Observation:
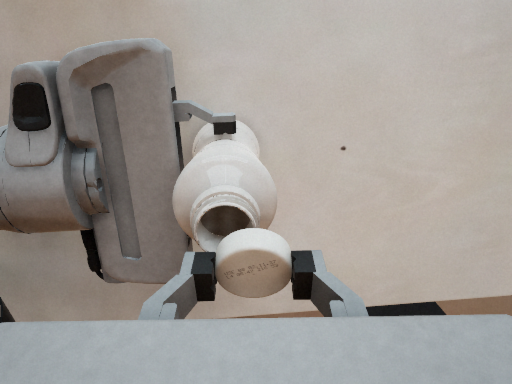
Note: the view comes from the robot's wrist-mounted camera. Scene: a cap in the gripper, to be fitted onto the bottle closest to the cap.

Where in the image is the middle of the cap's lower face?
x=253, y=255
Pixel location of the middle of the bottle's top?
x=225, y=232
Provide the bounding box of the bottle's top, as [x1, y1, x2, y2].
[193, 203, 256, 259]
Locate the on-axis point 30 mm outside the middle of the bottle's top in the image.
x=224, y=263
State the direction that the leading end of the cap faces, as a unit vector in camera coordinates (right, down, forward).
[-0.01, -0.59, 0.81]
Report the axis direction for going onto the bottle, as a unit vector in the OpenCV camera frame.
[-0.08, -0.36, 0.93]
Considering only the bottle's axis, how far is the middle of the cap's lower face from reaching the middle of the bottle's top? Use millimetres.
9.9 mm
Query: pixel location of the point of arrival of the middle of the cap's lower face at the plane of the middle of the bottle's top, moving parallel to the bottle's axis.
x=252, y=245
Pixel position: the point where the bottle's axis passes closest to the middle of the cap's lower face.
x=225, y=241
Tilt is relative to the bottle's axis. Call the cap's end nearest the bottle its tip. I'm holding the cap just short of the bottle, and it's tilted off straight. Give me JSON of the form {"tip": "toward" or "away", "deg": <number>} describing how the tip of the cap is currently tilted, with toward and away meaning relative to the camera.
{"tip": "toward", "deg": 14.7}
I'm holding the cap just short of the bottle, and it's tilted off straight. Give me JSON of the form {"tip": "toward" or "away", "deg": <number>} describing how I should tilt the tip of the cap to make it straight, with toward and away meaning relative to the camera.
{"tip": "away", "deg": 14.7}
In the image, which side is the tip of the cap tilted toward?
Right
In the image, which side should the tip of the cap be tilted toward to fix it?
Left
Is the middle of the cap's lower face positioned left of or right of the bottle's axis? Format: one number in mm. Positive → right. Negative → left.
14.0
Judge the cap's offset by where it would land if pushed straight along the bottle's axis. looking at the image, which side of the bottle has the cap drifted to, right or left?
right
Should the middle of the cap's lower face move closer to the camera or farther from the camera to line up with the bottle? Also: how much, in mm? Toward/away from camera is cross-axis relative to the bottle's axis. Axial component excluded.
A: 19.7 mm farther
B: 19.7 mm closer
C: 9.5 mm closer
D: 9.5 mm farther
C
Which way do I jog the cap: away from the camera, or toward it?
toward
